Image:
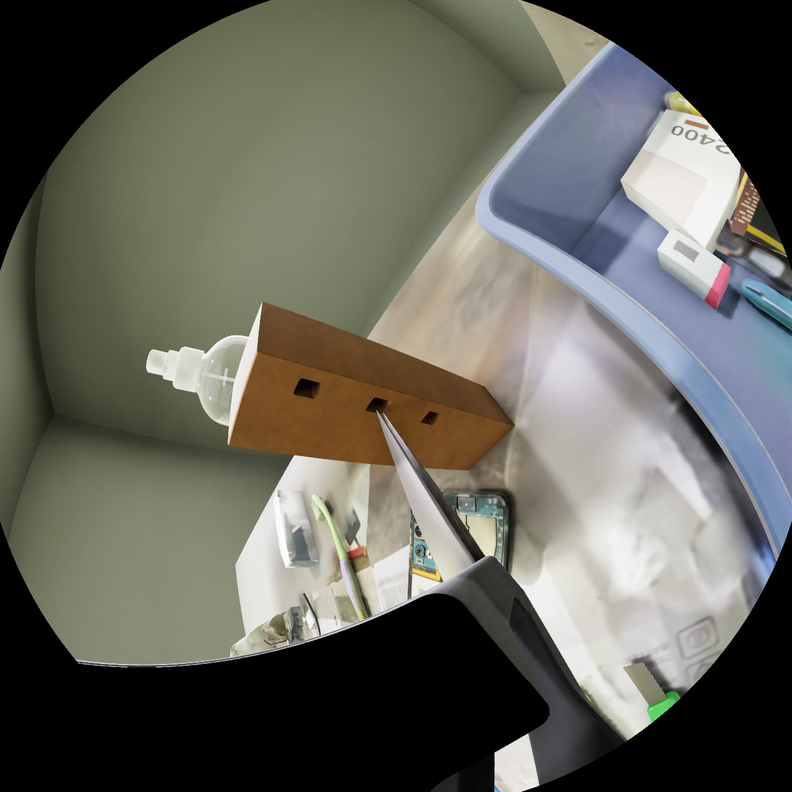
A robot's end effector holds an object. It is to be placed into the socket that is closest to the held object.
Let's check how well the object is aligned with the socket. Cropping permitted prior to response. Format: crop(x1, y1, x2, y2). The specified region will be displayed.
crop(340, 380, 440, 480)
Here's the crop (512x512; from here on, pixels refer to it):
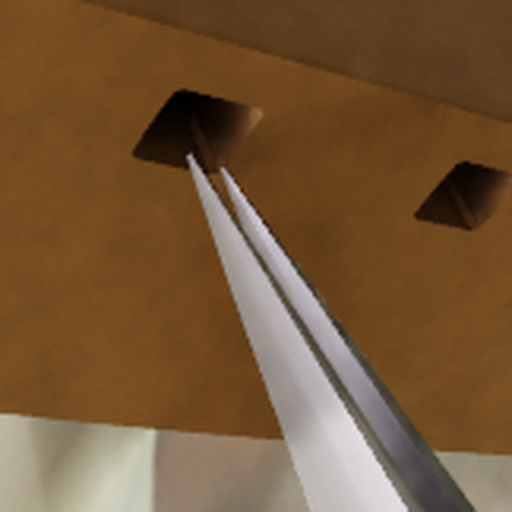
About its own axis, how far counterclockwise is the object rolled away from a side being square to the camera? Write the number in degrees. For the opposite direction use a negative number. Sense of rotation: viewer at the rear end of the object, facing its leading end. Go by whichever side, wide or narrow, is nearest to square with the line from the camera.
30
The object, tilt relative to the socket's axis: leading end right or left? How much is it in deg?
Left, 3 degrees
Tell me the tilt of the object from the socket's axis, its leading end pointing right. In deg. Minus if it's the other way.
-3
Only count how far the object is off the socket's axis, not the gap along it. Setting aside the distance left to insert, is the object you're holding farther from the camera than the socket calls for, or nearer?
Farther
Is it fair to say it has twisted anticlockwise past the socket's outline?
No
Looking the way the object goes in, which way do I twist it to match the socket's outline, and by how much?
Counterclockwise, 10°
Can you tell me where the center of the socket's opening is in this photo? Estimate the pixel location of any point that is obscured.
[197, 133]
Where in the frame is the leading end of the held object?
[207, 162]
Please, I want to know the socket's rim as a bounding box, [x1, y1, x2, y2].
[127, 87, 267, 176]
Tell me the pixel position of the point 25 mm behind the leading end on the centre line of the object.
[366, 466]
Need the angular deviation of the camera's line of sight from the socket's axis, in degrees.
48 degrees
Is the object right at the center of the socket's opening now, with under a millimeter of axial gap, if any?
Yes
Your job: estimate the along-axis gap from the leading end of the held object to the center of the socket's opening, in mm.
0.2 mm
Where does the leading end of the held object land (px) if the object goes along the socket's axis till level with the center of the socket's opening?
[206, 160]
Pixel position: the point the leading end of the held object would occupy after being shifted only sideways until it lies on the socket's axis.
[198, 136]
